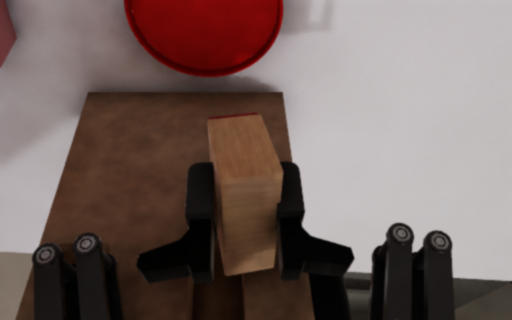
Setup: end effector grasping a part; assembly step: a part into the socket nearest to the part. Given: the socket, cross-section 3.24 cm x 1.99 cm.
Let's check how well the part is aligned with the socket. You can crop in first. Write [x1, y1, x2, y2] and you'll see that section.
[130, 30, 420, 320]
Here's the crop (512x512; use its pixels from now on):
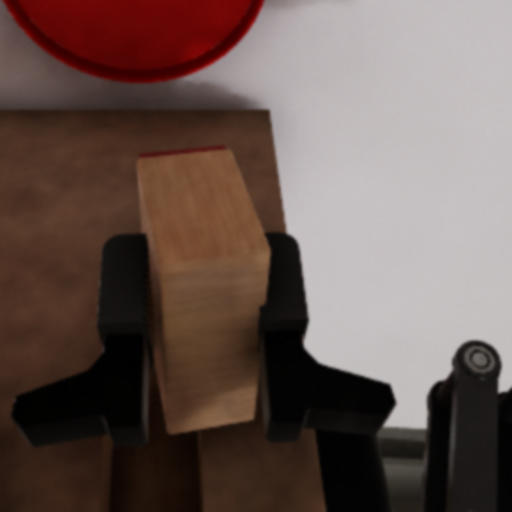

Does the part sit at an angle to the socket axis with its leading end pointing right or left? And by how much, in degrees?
right, 1 degree

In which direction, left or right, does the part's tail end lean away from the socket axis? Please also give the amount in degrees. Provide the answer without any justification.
left, 1 degree

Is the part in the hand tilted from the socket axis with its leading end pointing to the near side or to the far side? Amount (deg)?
near side, 11 degrees

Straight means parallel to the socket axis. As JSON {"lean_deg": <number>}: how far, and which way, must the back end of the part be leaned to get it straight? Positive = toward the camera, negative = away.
{"lean_deg": 11}

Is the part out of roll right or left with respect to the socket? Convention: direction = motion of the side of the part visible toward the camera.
right

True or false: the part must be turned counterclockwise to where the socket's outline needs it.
False

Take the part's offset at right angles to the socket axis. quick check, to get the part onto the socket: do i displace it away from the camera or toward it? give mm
toward the camera, 11.8 mm

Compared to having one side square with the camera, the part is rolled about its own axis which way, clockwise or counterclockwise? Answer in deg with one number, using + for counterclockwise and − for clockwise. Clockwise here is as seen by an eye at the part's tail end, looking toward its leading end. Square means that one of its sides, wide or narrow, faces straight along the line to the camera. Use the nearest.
11

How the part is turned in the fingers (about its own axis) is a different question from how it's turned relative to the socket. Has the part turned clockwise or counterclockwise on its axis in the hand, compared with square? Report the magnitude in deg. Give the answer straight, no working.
counterclockwise, 9 degrees

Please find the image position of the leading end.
(197, 367)

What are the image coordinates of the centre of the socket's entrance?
(152, 442)

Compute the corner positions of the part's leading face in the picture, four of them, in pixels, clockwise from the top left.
(146, 319), (222, 308), (255, 421), (167, 436)

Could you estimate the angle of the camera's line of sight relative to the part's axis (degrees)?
37 degrees

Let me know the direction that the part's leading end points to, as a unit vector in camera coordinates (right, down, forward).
[-0.02, 0.75, 0.66]

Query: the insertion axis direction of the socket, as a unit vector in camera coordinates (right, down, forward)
[-0.05, 0.62, 0.79]

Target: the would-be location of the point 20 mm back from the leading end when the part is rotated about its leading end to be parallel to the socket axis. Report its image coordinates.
(199, 317)

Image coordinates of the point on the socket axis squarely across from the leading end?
(150, 424)

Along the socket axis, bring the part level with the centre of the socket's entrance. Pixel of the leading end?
(196, 387)

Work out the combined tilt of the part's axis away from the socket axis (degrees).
11 degrees
